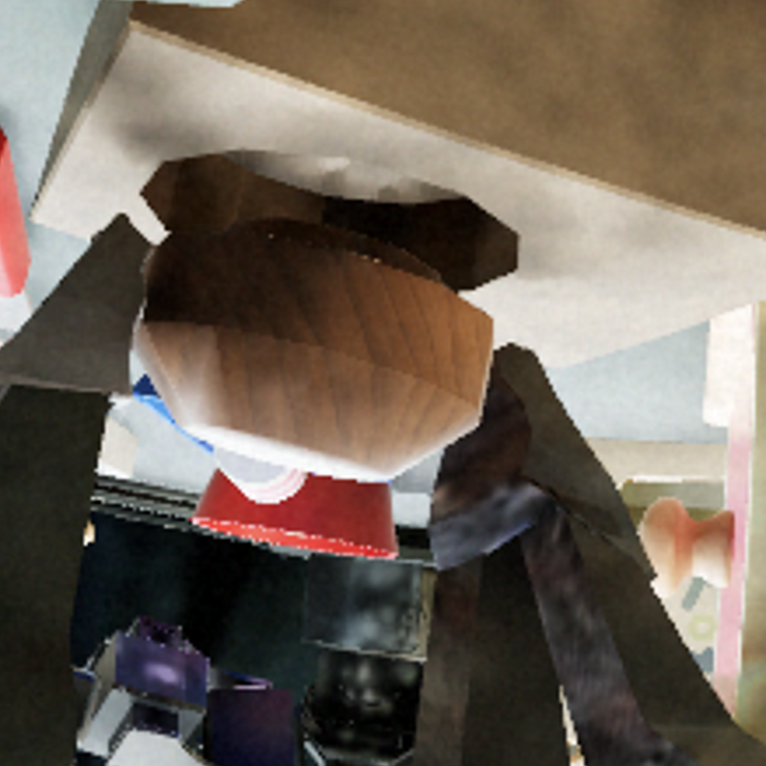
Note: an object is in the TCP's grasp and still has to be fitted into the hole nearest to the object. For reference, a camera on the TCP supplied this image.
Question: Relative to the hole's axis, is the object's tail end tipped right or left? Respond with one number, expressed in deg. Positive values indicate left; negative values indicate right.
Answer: 4

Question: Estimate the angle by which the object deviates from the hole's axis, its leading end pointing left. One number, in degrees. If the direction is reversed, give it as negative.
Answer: -4

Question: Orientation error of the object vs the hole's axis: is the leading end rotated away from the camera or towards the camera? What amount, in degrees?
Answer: Towards, 1°

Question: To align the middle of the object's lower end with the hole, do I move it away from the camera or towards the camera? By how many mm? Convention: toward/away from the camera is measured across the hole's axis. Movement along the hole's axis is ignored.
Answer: 0 mm

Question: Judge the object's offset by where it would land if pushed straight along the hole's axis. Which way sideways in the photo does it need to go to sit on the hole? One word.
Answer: left

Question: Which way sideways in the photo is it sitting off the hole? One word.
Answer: right
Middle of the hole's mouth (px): [329, 234]
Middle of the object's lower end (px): [331, 262]
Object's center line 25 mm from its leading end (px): [283, 454]
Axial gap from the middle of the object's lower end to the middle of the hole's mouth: 4 mm
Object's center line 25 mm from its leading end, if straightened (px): [297, 456]
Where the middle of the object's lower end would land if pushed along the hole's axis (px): [336, 234]
